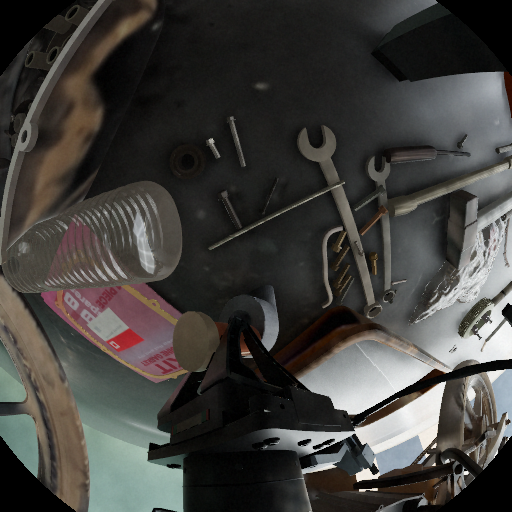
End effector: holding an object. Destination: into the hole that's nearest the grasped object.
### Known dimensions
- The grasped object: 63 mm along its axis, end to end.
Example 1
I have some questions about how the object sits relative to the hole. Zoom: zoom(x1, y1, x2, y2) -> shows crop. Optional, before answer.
zoom(140, 290, 310, 460)
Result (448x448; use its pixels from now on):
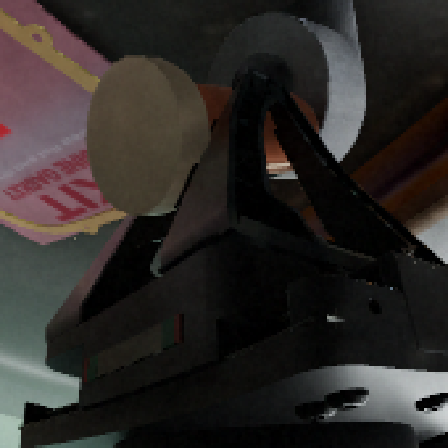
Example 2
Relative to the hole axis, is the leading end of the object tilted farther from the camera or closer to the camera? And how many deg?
Farther, 3°
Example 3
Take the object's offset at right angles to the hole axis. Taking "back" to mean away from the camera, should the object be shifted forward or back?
back
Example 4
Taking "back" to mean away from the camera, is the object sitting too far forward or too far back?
too far forward
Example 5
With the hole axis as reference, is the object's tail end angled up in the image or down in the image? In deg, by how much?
Down, 4°
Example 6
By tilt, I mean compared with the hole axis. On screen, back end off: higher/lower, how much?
Lower, 4°
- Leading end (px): (287, 132)
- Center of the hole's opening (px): (260, 93)
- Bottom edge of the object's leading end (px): (284, 170)
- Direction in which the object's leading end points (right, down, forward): [0.59, 0.30, 0.75]
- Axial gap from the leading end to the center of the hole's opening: 3.7 mm
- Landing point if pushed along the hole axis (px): (295, 133)
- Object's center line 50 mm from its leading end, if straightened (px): (161, 116)
